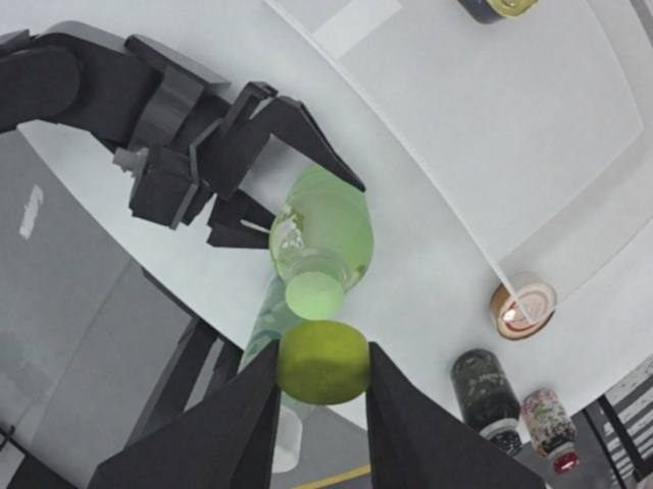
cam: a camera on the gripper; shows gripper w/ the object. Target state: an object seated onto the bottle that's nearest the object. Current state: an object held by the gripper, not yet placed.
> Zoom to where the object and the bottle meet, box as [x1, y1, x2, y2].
[250, 230, 430, 410]
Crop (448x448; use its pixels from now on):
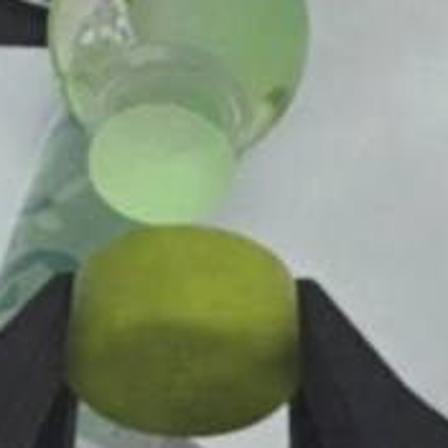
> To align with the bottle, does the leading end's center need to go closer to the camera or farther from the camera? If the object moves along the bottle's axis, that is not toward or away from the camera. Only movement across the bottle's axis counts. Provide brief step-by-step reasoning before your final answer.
Leading end at [185, 301], bottle at [161, 167]
Gap along the axis ≈ 36.3 mm
Pushed straight on, it lands at [194, 154]
Its miss has a component of 16.3 px closer to the camera
Scale that way ≈ 4.79 px/mm
Offset = 16.3 / 4.79 = 3.4 mm
So: Farther
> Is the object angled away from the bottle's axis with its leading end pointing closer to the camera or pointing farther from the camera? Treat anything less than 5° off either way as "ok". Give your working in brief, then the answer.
Leading end at [185, 301]
10 mm back along its center line: [182, 361]
If it were straight, that would be at [181, 355]
The difference has a component of 6.2 px farther from the camera
At about 5.2 px/mm, that's 6.2 / 5.2 = 1.2 mm
Its tail end leans asin(1.2 / 10) = 7° that way, so its leading end points closer to the camera
So: Closer
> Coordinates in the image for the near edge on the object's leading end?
[194, 224]
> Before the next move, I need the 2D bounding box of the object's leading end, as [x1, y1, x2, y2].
[73, 224, 297, 364]
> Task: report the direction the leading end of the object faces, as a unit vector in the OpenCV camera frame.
[0.03, -0.53, 0.85]
